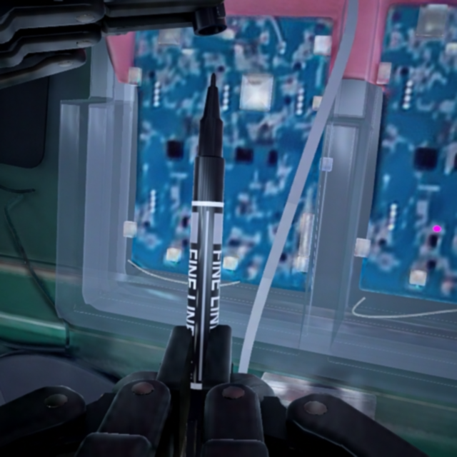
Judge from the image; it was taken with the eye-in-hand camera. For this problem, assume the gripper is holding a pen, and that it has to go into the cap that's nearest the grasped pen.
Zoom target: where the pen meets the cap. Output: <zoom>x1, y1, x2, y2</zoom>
<zoom>90, 0, 310, 220</zoom>
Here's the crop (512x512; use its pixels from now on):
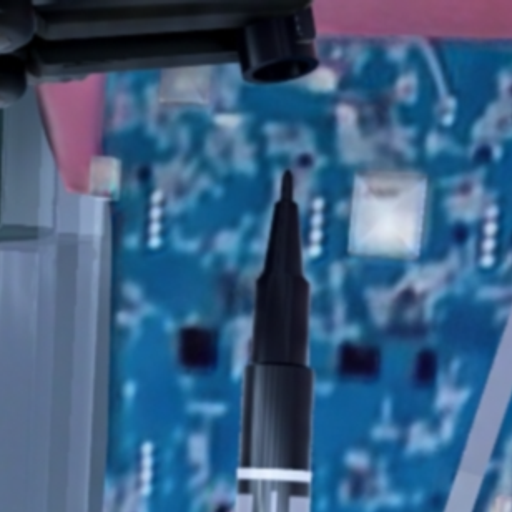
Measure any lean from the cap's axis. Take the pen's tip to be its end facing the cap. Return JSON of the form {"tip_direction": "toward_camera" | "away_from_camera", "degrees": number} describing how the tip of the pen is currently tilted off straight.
{"tip_direction": "away_from_camera", "degrees": 4}
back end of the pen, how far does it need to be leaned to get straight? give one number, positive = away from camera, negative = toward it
+4°
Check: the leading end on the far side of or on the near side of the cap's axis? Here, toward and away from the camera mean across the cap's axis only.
Near side
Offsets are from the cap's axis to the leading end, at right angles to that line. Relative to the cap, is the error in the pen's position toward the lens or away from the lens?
Toward the lens
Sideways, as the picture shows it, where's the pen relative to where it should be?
Too far left
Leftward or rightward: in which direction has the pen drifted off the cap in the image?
Leftward
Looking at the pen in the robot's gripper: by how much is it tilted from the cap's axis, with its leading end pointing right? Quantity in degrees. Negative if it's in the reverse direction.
12
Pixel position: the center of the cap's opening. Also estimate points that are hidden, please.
(280, 70)
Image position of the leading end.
(288, 170)
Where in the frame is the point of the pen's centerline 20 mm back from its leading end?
(281, 320)
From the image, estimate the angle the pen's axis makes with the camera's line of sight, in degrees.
74
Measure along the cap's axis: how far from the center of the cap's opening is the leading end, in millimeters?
15.7 mm
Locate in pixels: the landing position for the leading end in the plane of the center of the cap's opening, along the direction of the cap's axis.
(268, 50)
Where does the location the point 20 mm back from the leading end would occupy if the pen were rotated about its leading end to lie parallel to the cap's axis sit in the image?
(312, 320)
